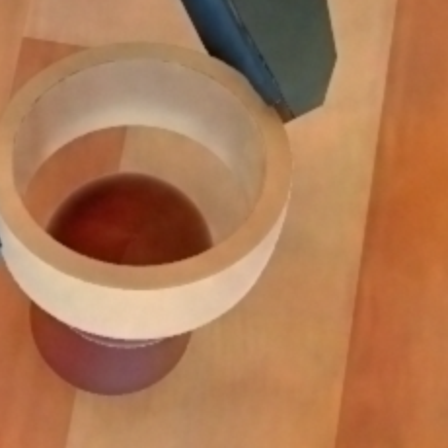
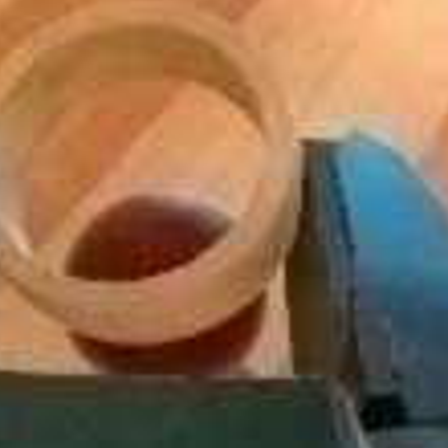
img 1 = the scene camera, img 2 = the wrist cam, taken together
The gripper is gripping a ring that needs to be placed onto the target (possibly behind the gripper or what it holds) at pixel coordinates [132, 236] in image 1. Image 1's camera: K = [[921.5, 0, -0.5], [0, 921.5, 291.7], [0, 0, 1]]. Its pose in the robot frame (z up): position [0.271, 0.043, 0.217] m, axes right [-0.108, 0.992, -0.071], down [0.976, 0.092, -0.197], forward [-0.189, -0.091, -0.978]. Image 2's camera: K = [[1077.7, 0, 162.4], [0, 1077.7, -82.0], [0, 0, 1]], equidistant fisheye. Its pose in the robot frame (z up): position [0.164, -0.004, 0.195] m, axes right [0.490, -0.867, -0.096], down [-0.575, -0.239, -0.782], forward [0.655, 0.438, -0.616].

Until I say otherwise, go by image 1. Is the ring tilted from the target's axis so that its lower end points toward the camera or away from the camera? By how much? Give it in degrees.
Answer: toward, 15 degrees
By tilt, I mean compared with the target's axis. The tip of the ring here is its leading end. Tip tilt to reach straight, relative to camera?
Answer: 15° away from the camera.
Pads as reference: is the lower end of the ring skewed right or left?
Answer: left
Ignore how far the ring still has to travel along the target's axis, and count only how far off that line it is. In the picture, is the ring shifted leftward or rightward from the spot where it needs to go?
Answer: It's shifted leftward.
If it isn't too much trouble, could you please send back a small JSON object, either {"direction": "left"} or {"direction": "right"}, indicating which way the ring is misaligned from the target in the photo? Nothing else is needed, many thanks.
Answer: {"direction": "left"}
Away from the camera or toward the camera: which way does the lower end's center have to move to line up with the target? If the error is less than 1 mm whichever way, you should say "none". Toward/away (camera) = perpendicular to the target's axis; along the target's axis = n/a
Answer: none
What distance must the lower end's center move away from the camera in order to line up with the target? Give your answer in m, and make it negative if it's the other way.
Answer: -0.0004
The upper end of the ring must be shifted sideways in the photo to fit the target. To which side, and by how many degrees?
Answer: Right, 5°
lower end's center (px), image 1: (132, 216)
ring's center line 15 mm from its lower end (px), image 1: (137, 157)
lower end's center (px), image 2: (146, 193)
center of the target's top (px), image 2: (152, 232)
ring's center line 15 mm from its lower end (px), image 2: (121, 146)
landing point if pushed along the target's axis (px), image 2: (154, 236)
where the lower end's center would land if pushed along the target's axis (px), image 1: (128, 233)
